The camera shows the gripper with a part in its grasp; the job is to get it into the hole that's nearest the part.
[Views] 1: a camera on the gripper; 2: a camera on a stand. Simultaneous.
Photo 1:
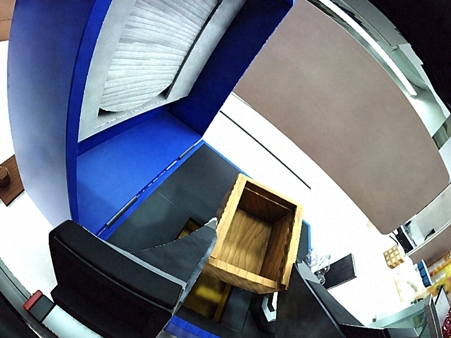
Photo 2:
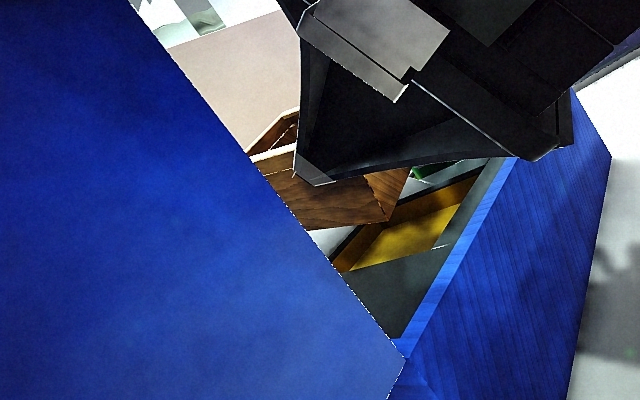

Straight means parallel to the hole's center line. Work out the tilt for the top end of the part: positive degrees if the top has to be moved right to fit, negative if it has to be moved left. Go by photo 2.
-5°
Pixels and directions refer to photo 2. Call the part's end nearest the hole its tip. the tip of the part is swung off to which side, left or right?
left
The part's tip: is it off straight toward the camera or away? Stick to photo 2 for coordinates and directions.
Away, by 18°.
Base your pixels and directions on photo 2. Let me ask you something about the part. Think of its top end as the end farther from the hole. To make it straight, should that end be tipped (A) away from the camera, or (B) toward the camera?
A
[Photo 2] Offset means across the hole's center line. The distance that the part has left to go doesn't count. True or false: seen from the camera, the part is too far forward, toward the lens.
False
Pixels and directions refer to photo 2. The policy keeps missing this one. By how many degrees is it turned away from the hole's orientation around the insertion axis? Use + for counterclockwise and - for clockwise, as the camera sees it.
6°
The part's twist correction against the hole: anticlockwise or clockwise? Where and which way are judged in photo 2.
The twist correction is clockwise.
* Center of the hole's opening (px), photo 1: [203, 268]
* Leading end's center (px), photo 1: [239, 245]
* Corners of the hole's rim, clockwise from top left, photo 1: [190, 217], [243, 254], [220, 323], [147, 282]
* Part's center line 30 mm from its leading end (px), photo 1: [260, 231]
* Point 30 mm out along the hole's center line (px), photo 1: [229, 252]
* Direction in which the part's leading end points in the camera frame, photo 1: [-0.31, 0.57, 0.76]
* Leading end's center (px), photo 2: [346, 191]
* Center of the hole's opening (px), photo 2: [392, 225]
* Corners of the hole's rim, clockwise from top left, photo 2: [370, 211], [485, 164], [430, 249], [306, 281]
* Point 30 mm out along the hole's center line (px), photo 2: [345, 156]
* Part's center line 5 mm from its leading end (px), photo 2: [341, 182]
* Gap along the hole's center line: 0.0161 m
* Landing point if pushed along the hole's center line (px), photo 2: [368, 223]
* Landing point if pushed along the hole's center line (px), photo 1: [226, 253]
